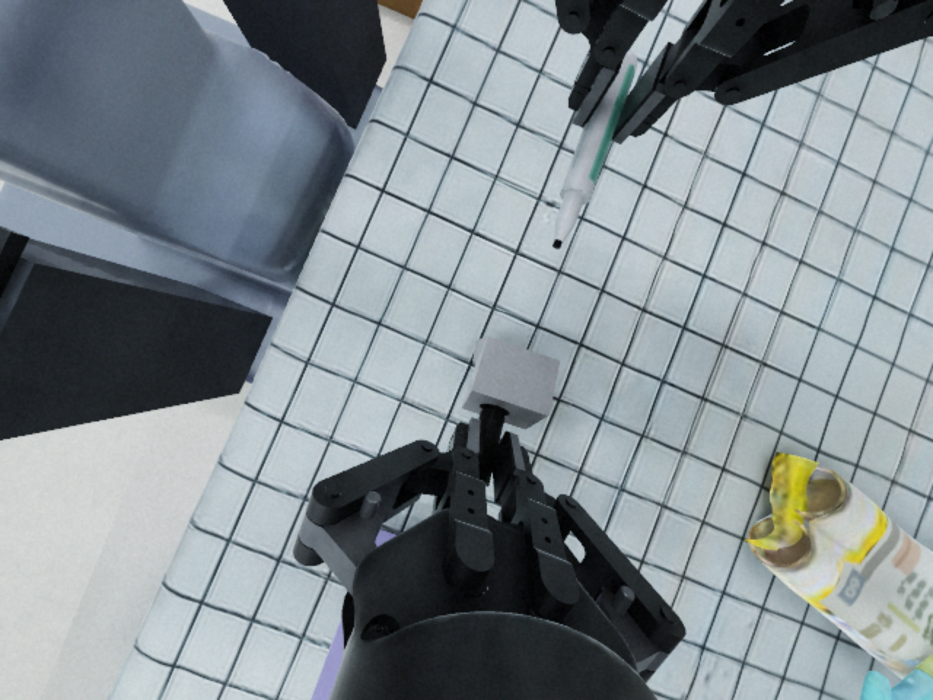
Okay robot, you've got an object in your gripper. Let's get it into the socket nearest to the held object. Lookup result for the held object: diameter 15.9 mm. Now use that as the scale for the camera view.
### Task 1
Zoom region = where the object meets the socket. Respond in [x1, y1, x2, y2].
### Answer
[430, 380, 580, 530]
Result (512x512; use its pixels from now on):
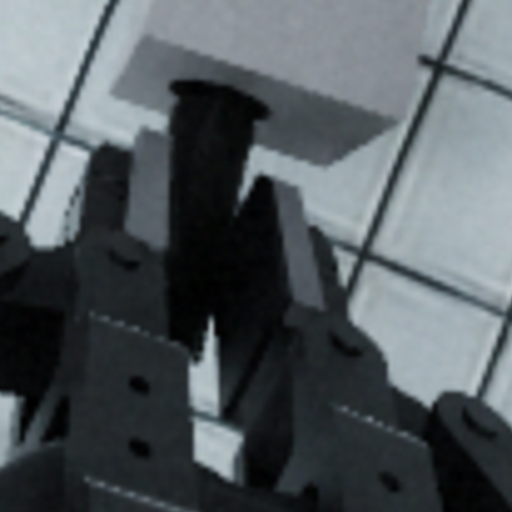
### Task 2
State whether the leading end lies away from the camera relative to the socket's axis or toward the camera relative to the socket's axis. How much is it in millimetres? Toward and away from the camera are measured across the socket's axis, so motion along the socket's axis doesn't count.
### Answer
Can't tell exactly from this view: somewhere between 3.0 mm toward and 10.0 mm away. I'd look again from closer, or from another side.
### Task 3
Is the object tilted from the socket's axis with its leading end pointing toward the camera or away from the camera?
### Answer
Away
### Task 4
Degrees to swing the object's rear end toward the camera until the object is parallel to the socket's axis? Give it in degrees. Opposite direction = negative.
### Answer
-12.1
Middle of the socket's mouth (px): [219, 100]
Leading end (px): [213, 119]
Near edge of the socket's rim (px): [223, 85]
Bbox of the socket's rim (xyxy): [169, 78, 271, 120]
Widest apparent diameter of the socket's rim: 107 px
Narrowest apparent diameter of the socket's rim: 31 px
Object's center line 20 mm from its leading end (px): [186, 222]
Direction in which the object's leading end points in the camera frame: [0.27, -0.76, 0.60]
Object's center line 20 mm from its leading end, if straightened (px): [184, 229]
